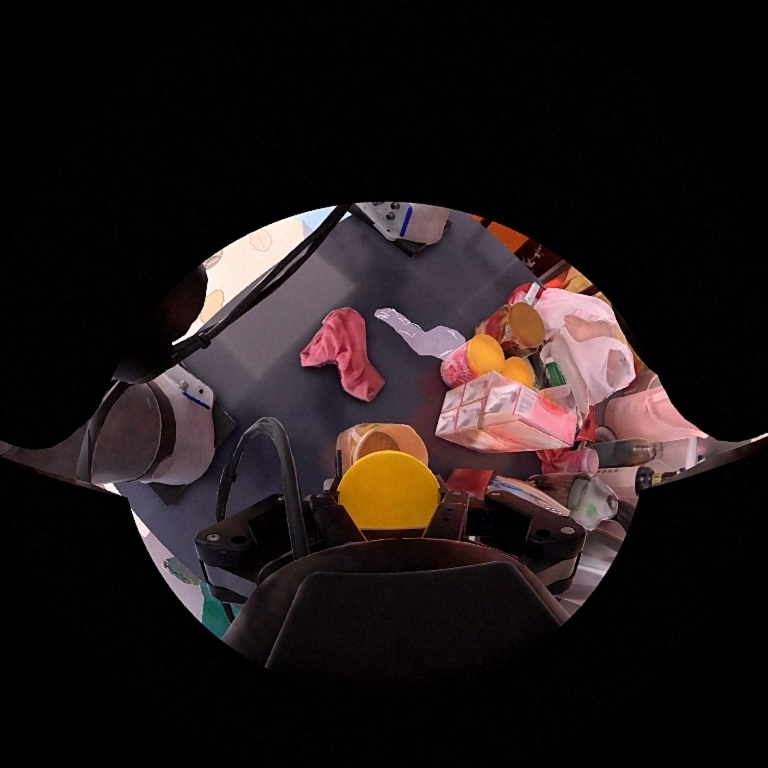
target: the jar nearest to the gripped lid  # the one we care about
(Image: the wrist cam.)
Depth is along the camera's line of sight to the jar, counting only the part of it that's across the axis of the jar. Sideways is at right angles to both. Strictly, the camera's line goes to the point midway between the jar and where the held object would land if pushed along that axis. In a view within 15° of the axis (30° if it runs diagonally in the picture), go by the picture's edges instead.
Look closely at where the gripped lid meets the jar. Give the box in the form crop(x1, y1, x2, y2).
crop(250, 340, 500, 590)
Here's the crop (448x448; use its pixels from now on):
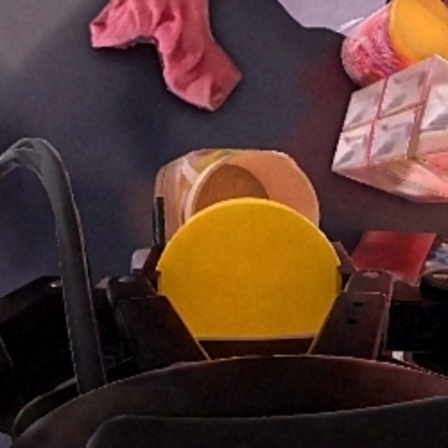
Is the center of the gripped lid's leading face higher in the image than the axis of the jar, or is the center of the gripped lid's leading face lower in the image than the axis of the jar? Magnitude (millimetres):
lower, 24.7 mm
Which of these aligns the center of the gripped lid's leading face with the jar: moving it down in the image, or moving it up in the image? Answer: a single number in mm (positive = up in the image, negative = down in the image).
24.7
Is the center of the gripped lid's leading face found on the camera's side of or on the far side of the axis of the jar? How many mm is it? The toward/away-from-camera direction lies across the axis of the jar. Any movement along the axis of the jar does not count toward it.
camera's side, 5.7 mm
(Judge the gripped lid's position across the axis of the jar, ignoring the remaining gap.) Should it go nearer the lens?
No
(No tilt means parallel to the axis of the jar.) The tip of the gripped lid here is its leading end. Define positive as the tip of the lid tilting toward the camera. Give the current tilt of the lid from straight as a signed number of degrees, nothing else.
-13.2
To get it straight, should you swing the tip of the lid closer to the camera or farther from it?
closer
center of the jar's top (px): (257, 217)
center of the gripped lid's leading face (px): (248, 284)
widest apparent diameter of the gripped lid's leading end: 175 px
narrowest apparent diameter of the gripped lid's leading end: 164 px
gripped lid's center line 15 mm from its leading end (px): (249, 295)
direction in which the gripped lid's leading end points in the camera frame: [-0.01, 0.16, 0.99]
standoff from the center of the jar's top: 28.9 mm
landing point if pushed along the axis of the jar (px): (226, 272)
